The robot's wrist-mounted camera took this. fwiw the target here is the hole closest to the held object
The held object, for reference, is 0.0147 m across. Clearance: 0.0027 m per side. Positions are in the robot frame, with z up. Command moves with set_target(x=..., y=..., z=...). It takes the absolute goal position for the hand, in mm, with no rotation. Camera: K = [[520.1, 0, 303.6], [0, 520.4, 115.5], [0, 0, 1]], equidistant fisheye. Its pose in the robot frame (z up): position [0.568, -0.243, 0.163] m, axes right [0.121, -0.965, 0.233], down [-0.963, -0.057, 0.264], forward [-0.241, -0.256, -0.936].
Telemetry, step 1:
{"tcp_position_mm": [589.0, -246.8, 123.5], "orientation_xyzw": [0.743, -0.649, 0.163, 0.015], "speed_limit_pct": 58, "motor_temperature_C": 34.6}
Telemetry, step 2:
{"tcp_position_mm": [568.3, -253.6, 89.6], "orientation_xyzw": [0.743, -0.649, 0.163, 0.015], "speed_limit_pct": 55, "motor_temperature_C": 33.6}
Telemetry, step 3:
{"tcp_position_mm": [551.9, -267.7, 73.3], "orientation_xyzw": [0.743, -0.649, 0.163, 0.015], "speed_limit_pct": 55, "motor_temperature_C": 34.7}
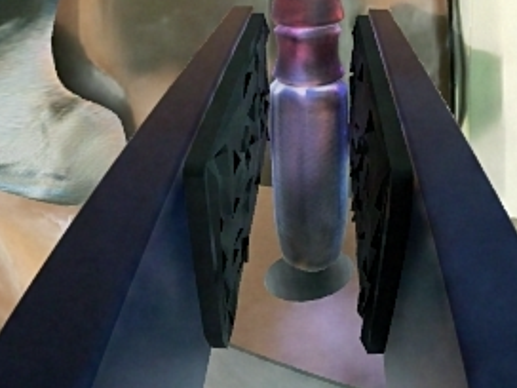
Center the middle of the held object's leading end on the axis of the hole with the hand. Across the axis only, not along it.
set_target(x=551.6, y=-266.8, z=70.4)

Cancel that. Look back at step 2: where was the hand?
[568.3, -253.6, 89.6]

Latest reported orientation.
[0.743, -0.649, 0.163, 0.015]
